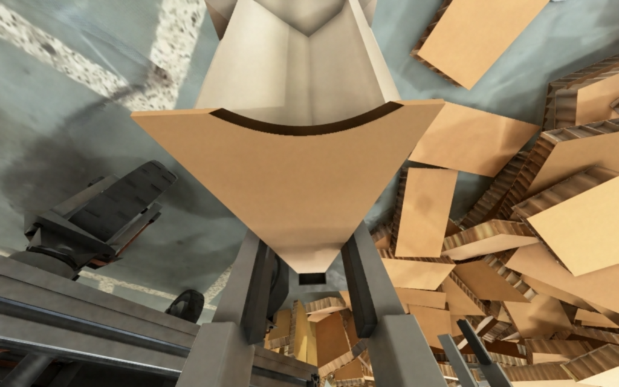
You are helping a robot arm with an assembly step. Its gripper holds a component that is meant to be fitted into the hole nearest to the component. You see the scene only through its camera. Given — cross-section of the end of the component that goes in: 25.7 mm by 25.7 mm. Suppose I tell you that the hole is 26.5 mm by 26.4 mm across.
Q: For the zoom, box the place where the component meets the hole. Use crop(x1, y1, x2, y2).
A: crop(250, 220, 350, 320)
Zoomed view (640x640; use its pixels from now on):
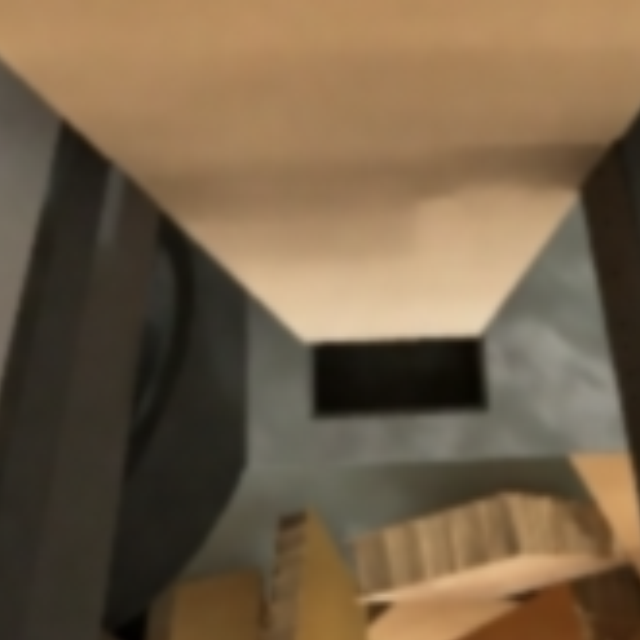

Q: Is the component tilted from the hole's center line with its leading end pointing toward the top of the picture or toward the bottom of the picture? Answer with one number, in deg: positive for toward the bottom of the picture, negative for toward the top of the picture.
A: +5

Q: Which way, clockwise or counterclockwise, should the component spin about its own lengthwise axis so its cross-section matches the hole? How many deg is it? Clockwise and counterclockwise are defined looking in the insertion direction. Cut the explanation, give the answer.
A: 0°

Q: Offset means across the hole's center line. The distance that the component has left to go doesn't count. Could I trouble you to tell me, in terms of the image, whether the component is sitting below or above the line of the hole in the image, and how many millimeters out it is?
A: Above, 9.9 mm

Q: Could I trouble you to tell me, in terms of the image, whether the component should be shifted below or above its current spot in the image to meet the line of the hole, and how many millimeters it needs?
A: Below, 9.9 mm
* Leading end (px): (388, 247)
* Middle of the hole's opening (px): (395, 318)
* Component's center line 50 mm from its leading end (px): (382, 183)
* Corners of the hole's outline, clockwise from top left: (306, 229), (476, 221), (489, 412), (308, 420)
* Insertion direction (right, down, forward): [0.01, 0.39, 0.92]
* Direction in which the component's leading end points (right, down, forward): [0.02, 0.47, 0.88]

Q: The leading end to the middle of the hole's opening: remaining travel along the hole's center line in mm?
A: Unclear when looking along the axis: about 0 to 16 mm. A side view would settle it.
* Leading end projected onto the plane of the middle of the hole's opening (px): (388, 247)
